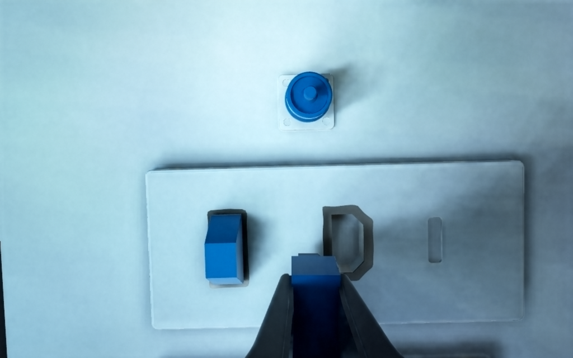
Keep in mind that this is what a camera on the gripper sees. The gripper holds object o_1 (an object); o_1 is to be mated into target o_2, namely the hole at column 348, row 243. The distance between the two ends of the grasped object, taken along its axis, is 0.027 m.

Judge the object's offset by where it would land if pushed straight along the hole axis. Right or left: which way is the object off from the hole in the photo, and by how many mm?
Left, 11.7 mm
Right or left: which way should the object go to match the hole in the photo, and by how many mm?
Right, 11.7 mm
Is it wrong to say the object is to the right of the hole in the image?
Yes
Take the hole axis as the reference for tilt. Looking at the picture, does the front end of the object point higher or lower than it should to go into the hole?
higher
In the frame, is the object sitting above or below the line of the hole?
Below
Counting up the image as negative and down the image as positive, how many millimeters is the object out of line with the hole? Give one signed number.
+9.3 mm
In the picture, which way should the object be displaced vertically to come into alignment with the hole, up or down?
Up
